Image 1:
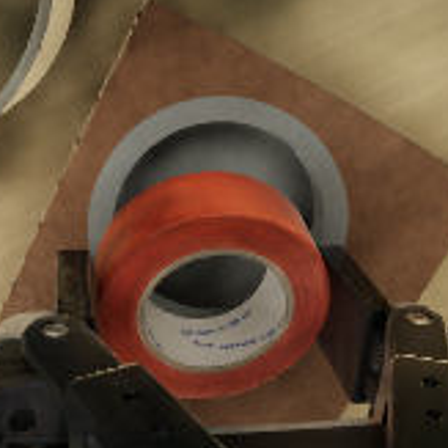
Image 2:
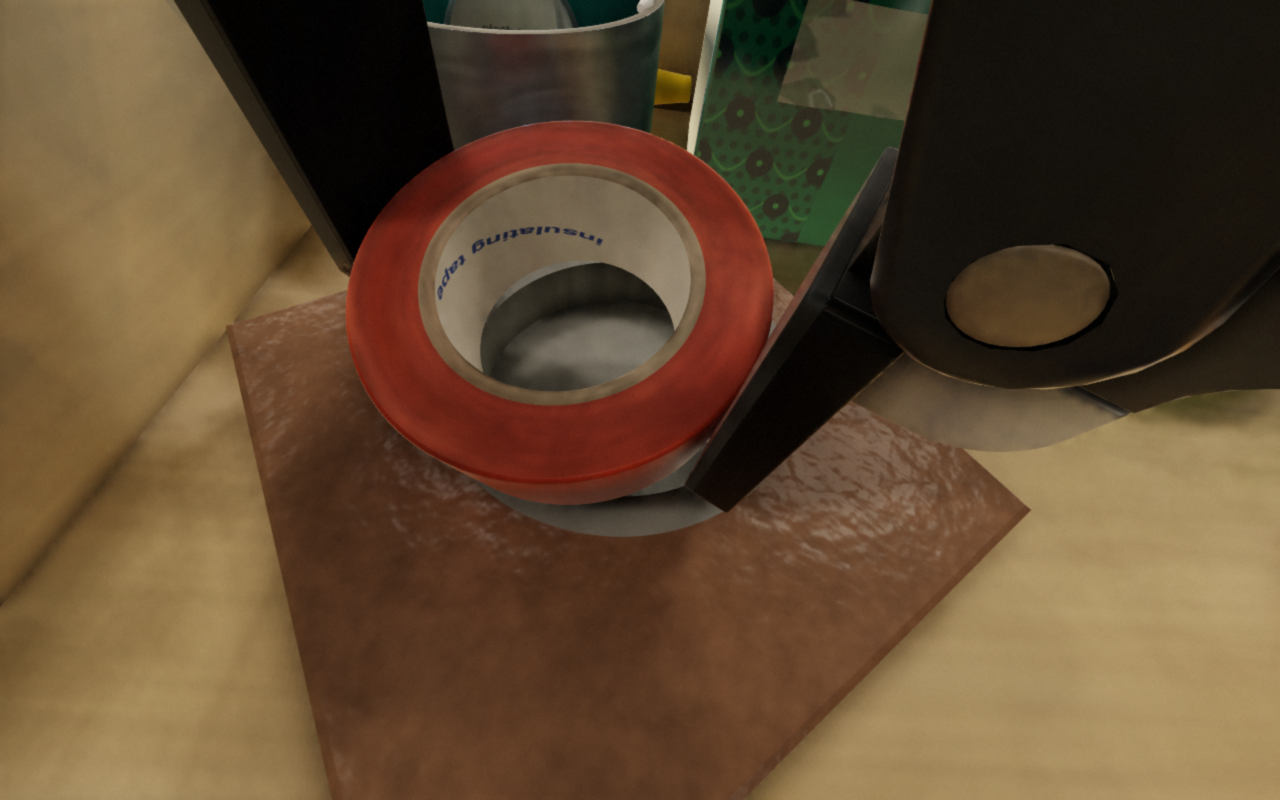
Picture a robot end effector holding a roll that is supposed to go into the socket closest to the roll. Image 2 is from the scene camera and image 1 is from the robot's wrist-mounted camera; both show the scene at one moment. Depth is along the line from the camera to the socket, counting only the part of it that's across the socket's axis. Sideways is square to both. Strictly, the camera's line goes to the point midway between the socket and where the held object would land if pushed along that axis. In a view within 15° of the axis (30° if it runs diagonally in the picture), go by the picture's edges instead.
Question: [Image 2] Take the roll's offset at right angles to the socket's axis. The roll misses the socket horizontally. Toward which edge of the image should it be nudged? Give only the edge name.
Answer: right

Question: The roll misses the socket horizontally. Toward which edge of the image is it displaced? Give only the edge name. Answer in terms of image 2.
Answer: left

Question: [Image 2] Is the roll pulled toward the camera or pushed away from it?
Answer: pulled

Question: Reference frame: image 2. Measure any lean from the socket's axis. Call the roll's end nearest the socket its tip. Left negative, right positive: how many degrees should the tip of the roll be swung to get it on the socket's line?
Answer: -4°

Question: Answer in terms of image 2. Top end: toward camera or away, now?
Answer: toward

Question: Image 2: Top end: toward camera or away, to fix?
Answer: away
